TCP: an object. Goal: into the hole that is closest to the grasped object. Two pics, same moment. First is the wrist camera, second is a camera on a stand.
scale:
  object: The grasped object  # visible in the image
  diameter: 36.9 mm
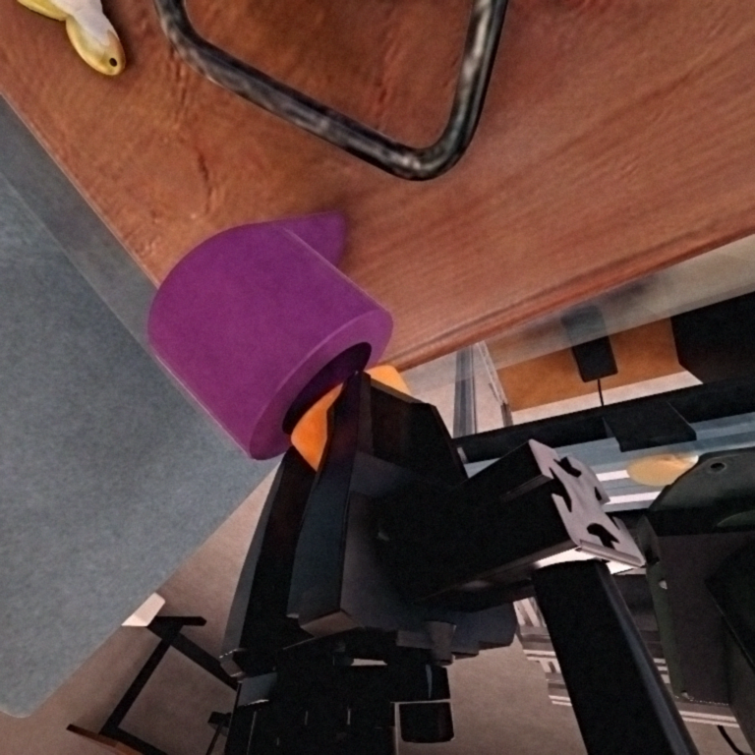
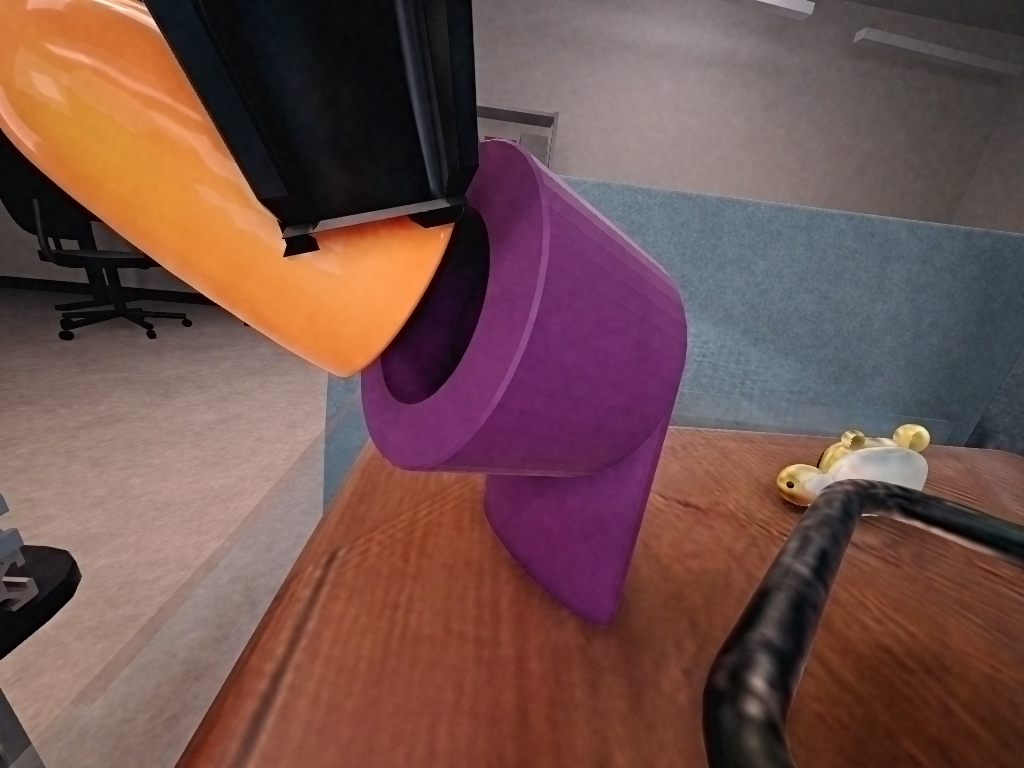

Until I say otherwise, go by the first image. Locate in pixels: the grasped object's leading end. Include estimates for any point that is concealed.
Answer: [343, 402]
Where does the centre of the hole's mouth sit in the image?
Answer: [330, 389]
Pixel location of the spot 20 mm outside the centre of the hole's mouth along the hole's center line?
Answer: [377, 433]
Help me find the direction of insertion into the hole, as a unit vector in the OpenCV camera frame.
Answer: [-0.73, -0.65, 0.20]
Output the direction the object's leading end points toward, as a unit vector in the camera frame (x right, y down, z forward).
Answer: [-0.59, -0.75, 0.30]
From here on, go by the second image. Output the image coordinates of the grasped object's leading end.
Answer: [398, 281]
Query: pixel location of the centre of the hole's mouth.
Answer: [425, 303]
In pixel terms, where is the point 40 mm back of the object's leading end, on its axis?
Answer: [52, 66]
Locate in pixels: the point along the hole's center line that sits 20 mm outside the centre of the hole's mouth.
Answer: [305, 259]
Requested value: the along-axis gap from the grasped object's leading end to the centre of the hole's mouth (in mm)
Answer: 6.5 mm
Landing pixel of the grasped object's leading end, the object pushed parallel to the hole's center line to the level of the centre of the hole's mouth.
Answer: [432, 294]
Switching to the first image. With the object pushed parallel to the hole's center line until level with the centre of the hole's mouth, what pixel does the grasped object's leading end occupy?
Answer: [328, 388]
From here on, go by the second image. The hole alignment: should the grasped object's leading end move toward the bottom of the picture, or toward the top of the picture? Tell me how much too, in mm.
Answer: Down, 2.0 mm
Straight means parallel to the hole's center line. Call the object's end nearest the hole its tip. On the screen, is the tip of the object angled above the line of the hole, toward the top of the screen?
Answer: No
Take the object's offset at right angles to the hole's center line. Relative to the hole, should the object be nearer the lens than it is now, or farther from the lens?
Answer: Farther
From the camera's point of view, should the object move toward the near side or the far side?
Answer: Toward the far side.
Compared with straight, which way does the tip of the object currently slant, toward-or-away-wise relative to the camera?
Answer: Toward the camera
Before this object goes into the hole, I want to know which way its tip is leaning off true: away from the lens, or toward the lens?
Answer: Toward the lens
